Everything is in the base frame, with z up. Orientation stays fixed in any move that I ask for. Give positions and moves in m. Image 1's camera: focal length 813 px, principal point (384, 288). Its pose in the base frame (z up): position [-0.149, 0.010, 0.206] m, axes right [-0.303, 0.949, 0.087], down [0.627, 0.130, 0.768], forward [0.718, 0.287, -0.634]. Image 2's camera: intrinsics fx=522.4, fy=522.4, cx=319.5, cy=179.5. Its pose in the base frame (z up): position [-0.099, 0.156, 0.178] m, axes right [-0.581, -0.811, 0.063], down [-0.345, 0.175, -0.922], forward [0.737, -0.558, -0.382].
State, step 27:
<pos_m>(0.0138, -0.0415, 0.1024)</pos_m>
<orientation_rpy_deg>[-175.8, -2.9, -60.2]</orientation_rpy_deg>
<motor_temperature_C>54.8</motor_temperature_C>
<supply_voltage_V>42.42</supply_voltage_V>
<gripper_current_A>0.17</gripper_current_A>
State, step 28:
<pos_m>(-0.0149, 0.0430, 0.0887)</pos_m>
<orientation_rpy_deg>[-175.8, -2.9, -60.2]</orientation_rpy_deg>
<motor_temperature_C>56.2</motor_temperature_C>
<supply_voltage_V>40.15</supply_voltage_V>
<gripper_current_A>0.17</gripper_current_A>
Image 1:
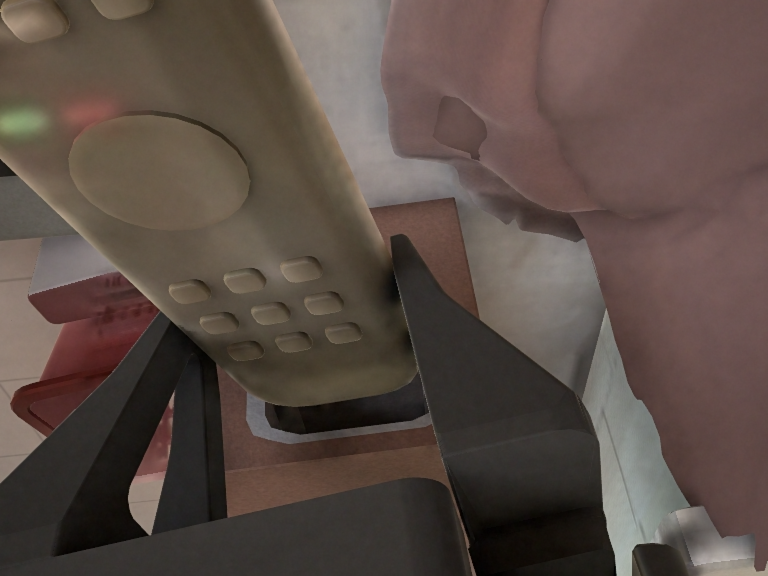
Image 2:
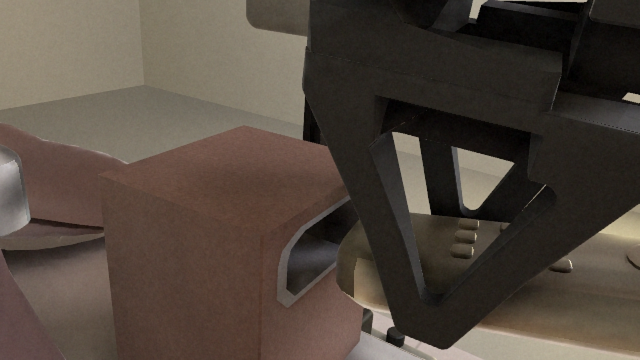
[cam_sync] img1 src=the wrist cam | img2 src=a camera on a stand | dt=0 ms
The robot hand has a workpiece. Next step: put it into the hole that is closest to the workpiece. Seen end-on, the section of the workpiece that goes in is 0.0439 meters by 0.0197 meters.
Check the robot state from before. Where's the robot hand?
(-0.0149, 0.0430, 0.0887)

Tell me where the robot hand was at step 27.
(0.0138, -0.0415, 0.1024)

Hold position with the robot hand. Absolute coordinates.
(-0.0149, 0.0430, 0.0887)
